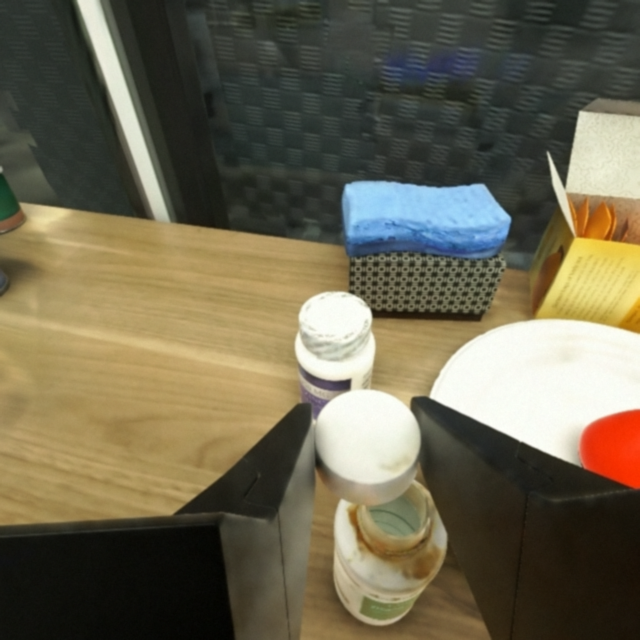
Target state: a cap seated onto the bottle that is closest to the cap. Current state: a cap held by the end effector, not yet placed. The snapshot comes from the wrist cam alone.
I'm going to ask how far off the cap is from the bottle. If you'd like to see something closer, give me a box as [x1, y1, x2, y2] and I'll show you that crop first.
[200, 380, 430, 610]
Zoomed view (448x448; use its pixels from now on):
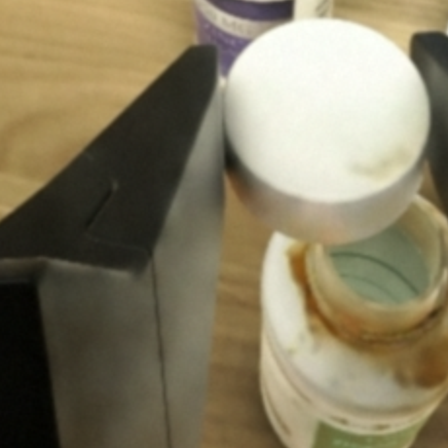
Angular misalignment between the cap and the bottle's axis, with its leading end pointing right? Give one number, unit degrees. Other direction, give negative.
3
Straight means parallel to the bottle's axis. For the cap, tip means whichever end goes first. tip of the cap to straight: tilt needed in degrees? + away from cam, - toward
+3°
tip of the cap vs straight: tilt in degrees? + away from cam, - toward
-3°
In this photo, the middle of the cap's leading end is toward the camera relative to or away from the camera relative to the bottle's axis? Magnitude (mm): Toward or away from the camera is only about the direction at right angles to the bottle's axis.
toward, 6 mm
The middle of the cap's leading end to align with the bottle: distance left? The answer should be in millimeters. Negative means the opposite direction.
-12
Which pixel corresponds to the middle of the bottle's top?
x=383, y=243
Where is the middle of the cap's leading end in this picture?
x=322, y=144
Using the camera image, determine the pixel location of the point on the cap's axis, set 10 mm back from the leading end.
x=324, y=103
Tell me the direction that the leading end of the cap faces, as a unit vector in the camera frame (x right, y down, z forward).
[0.05, 0.75, 0.67]
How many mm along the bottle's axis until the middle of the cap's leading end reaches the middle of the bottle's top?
41 mm
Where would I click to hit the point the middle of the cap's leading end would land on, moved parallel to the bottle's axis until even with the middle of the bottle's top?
x=308, y=254
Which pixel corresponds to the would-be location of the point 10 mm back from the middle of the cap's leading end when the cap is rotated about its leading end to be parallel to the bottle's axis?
x=326, y=107
